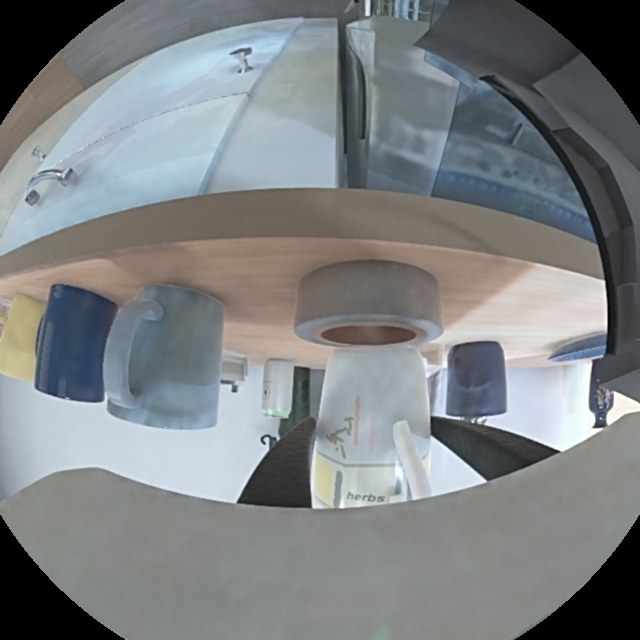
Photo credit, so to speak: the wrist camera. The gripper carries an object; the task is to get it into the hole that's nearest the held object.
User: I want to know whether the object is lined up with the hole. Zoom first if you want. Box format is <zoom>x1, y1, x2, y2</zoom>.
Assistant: <zoom>190, 250, 520, 580</zoom>
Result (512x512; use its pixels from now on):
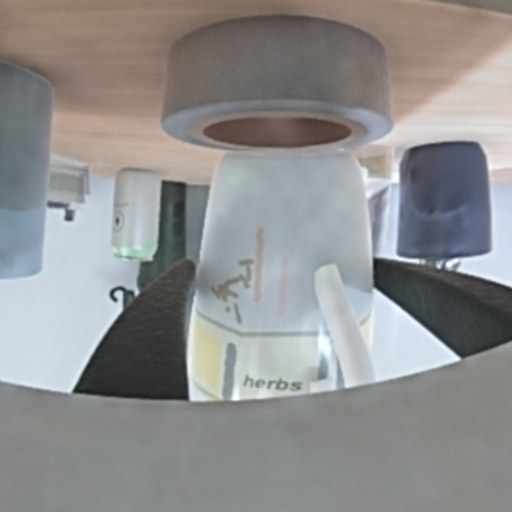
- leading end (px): (288, 152)
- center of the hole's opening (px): (277, 135)
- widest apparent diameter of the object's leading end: 131 px
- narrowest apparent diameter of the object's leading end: 6 px
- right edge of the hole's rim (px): (350, 134)
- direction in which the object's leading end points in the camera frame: [0.00, -1.00, 0.07]
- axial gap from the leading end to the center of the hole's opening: 8 mm
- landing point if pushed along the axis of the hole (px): (288, 130)

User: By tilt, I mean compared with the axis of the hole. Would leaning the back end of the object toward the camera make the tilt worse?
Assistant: No

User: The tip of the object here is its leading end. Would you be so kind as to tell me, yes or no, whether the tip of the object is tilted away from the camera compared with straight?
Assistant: No

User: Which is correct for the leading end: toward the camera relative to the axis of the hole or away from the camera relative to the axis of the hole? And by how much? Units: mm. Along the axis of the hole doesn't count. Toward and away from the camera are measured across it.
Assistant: Unclear from this view: probably between 9 mm toward and 3 mm away. I'd look again from closer, or from another side.
